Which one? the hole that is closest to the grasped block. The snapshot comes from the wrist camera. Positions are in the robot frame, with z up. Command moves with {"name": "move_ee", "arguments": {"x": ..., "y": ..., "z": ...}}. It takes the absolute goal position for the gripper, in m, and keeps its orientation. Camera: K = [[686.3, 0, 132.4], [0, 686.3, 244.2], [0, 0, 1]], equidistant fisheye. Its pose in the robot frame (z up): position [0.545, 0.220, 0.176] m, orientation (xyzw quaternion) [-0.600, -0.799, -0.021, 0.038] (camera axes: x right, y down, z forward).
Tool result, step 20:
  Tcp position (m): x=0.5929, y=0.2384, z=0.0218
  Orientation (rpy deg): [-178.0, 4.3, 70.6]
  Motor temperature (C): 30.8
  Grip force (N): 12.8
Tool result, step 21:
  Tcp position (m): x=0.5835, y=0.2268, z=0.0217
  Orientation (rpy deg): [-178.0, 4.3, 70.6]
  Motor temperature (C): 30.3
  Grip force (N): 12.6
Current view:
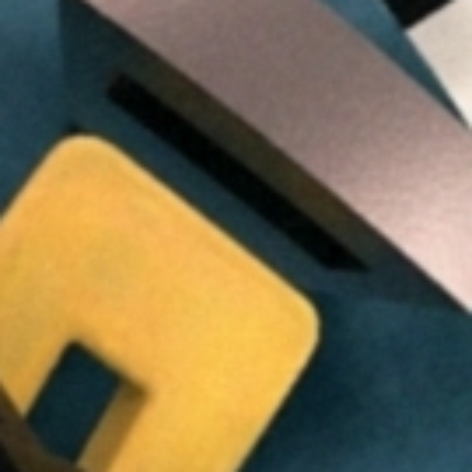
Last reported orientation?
[-178.0, 4.3, 70.6]
